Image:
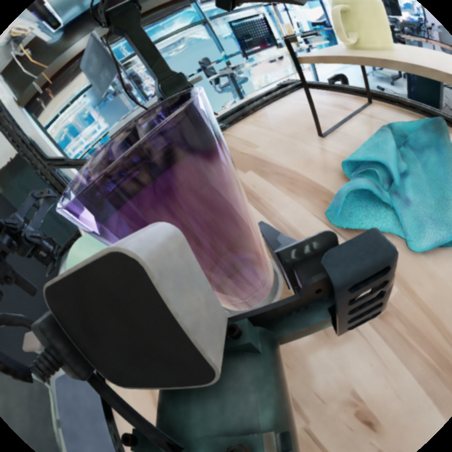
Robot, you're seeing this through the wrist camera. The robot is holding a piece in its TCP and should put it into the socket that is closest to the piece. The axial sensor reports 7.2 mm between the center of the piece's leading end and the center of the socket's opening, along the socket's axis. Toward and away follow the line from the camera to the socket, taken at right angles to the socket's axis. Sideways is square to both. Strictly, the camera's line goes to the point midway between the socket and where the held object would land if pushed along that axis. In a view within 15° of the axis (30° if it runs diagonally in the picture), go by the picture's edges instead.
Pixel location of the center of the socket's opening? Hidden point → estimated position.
(246, 285)

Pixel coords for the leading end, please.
(242, 280)

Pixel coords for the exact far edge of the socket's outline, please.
(228, 266)

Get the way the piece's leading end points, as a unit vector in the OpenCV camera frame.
[0.42, 0.59, 0.68]

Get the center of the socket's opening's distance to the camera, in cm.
20.2 cm

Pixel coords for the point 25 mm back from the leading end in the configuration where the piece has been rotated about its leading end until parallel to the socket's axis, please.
(232, 268)

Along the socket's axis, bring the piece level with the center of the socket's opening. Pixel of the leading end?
(245, 282)

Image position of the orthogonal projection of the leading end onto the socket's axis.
(244, 282)

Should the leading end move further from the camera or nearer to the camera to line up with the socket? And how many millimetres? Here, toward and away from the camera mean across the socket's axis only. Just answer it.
3 mm nearer

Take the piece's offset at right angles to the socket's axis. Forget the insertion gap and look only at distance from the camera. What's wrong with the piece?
Too far from the camera.
